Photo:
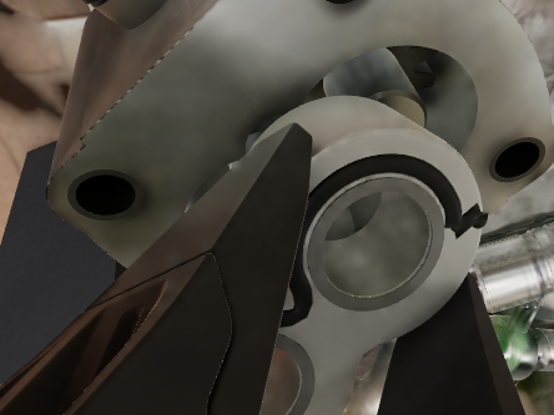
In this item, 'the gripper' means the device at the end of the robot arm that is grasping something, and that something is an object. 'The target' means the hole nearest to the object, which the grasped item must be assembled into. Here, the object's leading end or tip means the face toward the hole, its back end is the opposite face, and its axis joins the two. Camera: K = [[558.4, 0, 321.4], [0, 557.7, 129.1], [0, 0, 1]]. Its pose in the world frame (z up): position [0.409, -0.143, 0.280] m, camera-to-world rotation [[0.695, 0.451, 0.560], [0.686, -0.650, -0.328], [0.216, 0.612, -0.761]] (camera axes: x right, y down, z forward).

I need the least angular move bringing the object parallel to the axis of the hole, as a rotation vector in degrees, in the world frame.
[19, 9, 0]
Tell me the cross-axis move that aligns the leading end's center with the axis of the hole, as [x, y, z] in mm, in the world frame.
[7.2, 12.6, 0.0]
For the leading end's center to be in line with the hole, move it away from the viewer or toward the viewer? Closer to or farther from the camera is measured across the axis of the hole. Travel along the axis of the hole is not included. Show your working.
Leading end at (279, 254), hole at (328, 176)
Gap along the axis ≈ 16.2 mm
Pushed straight in, it lands at (267, 198)
Its miss has a component of 5.1 px away from the viewer
Scale that way ≈ 3.13 px/mm
Offset = 5.1 / 3.13 = 1.6 mm
=> Toward
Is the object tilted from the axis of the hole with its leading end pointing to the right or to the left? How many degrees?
Left, 9°
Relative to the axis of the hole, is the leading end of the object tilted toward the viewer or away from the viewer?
Away
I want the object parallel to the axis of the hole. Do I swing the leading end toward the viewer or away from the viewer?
Toward
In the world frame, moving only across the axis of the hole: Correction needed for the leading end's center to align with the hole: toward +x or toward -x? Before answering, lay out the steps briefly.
Move to the right ≈ 14.4 mm, along [0.59, 0.81, 0.00]
Move away from the viewer ≈ -1.6 mm, along [0.81, -0.59, 0.00]
x: 14.4 × 0.59 + -1.6 × 0.81 = 7.2 mm
=> +x
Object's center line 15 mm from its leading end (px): (299, 296)
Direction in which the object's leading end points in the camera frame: [-0.31, -0.29, 0.90]
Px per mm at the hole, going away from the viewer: 3.1
